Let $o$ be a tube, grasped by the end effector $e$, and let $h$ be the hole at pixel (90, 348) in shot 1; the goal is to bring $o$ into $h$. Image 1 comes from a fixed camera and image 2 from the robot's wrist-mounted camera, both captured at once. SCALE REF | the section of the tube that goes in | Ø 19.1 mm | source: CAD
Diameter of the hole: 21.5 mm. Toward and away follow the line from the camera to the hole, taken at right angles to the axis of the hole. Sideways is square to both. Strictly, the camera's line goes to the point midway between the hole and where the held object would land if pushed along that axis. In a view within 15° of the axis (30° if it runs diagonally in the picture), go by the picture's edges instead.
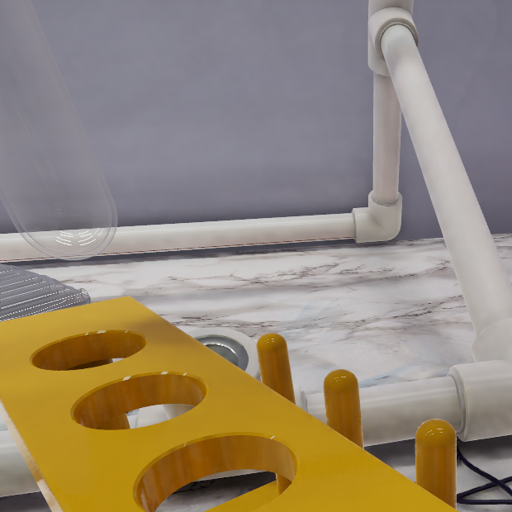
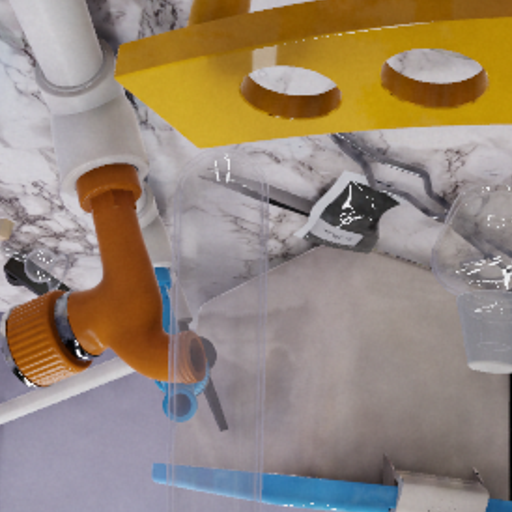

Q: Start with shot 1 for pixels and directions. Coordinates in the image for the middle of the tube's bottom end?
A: (86, 257)
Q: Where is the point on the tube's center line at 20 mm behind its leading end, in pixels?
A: (40, 160)
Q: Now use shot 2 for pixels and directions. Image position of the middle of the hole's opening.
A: (290, 94)
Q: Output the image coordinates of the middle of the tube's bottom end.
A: (223, 150)
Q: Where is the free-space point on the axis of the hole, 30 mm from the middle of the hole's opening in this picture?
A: (275, 215)
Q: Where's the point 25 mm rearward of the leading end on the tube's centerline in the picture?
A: (219, 264)
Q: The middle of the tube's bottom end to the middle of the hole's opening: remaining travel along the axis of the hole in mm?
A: 16.6 mm
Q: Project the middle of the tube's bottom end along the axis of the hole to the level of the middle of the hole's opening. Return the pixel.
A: (233, 86)
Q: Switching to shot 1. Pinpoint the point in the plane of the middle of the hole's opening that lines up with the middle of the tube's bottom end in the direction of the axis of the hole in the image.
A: (107, 328)
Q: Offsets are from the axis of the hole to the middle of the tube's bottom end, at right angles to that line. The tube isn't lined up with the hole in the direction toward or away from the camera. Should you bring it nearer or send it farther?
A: Nearer
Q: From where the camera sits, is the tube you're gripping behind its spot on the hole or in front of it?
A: Behind
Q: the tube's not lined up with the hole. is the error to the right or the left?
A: to the right
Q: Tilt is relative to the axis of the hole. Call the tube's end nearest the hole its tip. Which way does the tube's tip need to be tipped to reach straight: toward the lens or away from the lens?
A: Toward the lens, by 3°.
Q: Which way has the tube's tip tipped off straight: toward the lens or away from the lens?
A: Away from the lens, by 3°.
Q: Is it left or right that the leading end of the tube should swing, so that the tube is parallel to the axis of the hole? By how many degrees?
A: 9 deg left
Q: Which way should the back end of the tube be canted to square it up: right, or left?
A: It should be canted right.
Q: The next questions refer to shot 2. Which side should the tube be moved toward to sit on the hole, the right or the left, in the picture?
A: right
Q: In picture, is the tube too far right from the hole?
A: No
